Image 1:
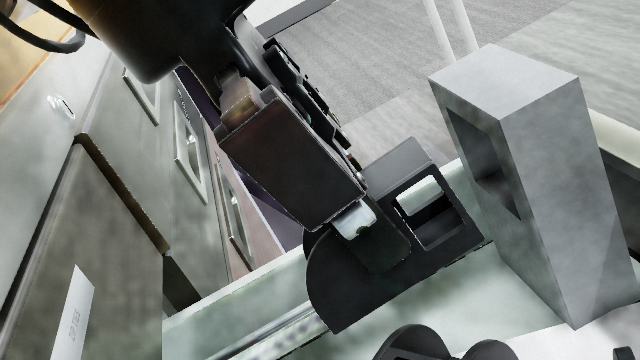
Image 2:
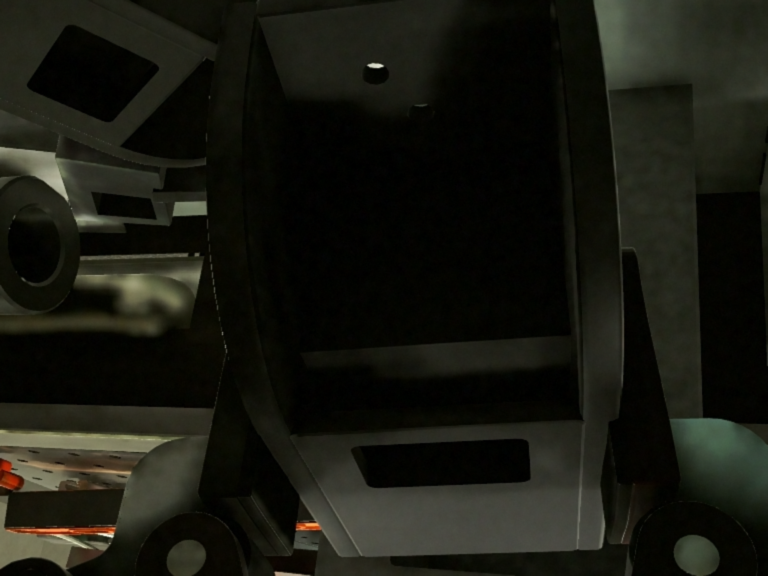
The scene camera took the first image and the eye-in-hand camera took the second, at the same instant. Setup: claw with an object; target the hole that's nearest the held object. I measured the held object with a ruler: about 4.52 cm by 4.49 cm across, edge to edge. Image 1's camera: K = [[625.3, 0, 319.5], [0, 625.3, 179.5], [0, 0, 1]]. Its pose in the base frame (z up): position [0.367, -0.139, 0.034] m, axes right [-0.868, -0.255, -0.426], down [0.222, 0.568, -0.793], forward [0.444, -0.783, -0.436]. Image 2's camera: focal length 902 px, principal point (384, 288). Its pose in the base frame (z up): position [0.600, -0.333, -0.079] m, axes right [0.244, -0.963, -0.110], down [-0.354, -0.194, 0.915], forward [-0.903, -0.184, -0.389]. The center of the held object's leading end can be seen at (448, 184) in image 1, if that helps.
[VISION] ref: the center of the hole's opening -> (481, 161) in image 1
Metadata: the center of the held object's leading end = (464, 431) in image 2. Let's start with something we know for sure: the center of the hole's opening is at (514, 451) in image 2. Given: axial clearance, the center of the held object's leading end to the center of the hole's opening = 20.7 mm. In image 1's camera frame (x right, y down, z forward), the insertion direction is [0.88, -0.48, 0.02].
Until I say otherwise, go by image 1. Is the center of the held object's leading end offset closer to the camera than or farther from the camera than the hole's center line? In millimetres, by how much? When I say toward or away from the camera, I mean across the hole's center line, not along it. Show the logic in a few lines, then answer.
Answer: Image 1: leading end at (448, 184), hole at (481, 161)
Image 2: leading end at (464, 431), hole at (514, 451)
Let g be the gap along the axis, d the offset away from image 1's camera, and s the offset downward in image 1
s ≈ 1.7 mm
In image 1 it looks 18.5 mm out along the axis: 0.97 g + 0.25 d = 18.5
In image 2 it looks -6.0 mm across the axis (right is positive): 1.0 d + 0.05 s = -6.0
Solving: g = 20.6 mm, d = -6.1 mm
So: 6.1 mm closer
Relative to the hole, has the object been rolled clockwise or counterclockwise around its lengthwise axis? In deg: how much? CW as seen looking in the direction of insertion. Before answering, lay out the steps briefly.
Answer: Across its leading end, its midline runs from (422, 146) to (472, 219)
Matched to the hole, that would run from (424, 149) to (470, 217)
So it's rolled about 7° counterclockwise
So: 7° counterclockwise
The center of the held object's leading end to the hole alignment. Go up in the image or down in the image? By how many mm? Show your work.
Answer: Leading end at (448, 184), hole at (481, 161)
Gap along the axis ≈ 20.7 mm
Pushed straight in, it lands at (486, 163)
Its miss has a component of 3.6 px down in the image
Scale that way ≈ 2.12 px/mm
Offset = 3.6 / 2.12 = 1.7 mm
So: 1.7 mm up
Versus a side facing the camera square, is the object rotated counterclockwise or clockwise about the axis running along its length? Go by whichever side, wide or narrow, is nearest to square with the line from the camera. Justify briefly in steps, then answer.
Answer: Across its leading end, its midline runs from (422, 146) to (472, 219)
Square to the camera, that would run from (420, 144) to (475, 224)
So it's rolled about 25° clockwise
So: clockwise
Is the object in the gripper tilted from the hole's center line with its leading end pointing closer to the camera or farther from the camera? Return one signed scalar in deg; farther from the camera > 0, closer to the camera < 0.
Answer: -10
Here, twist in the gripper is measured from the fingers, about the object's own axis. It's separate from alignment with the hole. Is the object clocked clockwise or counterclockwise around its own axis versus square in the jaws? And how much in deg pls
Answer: 1° counterclockwise
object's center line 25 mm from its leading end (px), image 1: (403, 213)
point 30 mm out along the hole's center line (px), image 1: (427, 191)
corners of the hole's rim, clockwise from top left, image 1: (444, 106), (489, 135), (521, 221), (475, 182)
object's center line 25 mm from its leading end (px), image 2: (450, 367)
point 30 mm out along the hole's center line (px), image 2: (488, 408)
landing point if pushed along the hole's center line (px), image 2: (484, 458)
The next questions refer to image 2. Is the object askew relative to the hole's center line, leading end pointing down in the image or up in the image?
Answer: down
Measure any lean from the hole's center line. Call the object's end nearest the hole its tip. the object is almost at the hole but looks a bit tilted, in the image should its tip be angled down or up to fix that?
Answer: its tip should be angled up.
